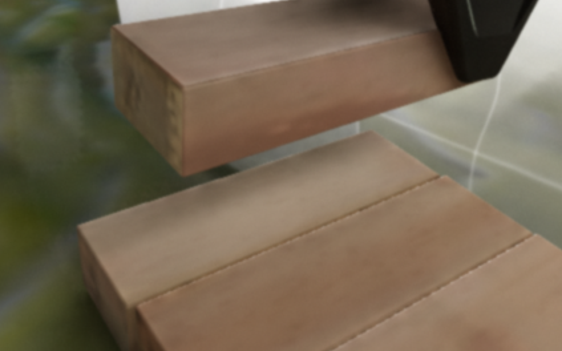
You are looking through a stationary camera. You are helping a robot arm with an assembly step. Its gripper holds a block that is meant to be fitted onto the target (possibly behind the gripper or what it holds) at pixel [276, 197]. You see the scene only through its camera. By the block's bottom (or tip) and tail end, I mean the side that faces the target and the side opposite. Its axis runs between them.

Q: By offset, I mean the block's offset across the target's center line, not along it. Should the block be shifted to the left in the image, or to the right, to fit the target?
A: It should be shifted to the left.
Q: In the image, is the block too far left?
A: No
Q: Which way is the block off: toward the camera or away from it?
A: Away from the camera, 2.5 mm.
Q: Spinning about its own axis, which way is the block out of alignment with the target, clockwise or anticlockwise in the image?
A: It's out anticlockwise.
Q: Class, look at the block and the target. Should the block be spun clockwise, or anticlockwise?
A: clockwise
